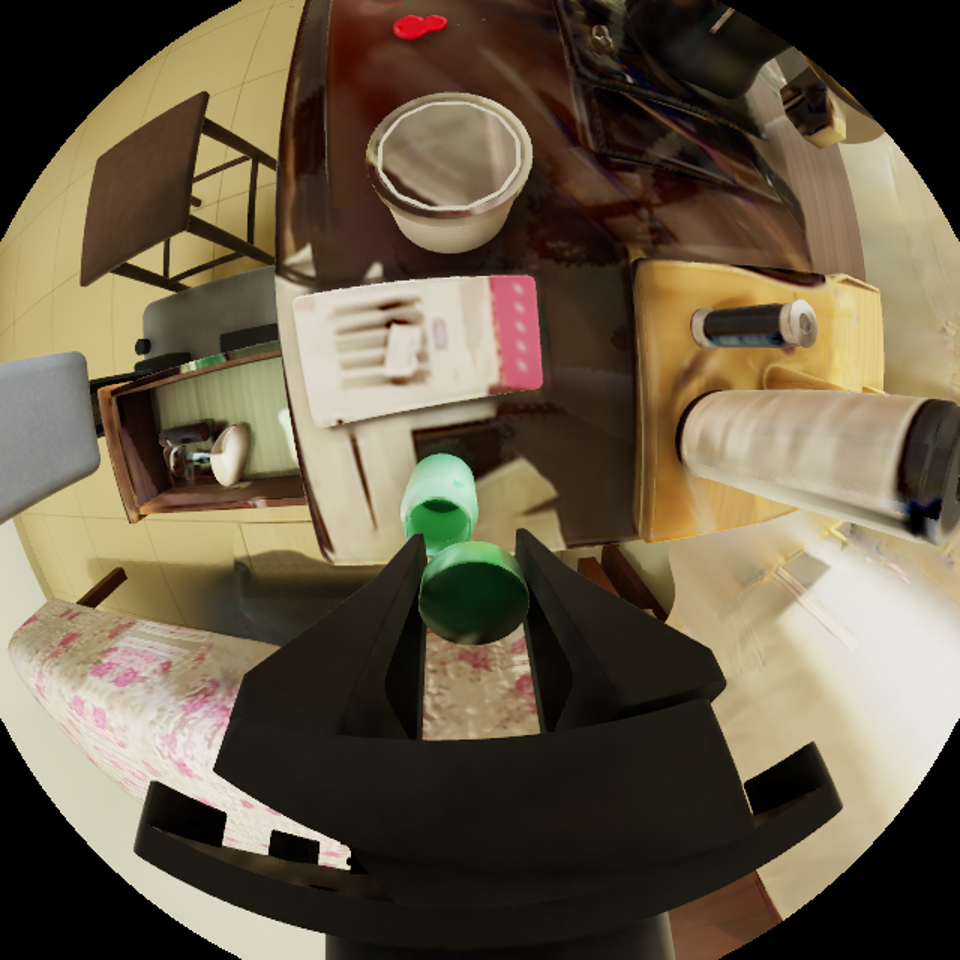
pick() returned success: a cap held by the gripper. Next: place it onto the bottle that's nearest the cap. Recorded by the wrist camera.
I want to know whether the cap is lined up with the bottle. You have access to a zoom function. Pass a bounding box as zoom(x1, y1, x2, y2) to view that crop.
zoom(340, 400, 600, 660)
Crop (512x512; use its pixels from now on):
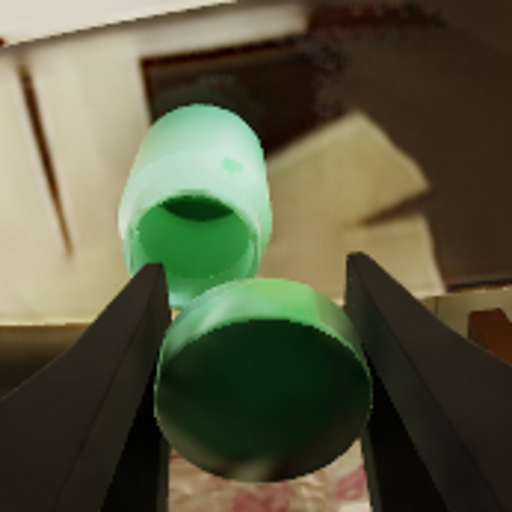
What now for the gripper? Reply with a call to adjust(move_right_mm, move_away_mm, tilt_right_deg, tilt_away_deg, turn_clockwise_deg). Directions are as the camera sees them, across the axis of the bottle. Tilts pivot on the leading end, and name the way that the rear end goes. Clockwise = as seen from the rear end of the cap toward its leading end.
adjust(-11.1, -3.7, 0, -1, 0)
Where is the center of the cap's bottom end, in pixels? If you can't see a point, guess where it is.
(260, 362)
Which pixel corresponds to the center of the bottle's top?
(191, 253)
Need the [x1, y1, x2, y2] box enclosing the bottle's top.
[121, 188, 262, 314]
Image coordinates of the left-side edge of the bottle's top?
(121, 252)
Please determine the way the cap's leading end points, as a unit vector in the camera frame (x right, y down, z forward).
[-0.06, -0.34, 0.94]
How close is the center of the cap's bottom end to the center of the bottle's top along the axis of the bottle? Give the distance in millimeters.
27.7 mm
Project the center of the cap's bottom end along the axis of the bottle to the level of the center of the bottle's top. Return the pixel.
(254, 273)
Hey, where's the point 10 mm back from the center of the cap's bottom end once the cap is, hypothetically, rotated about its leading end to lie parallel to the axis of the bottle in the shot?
(264, 405)
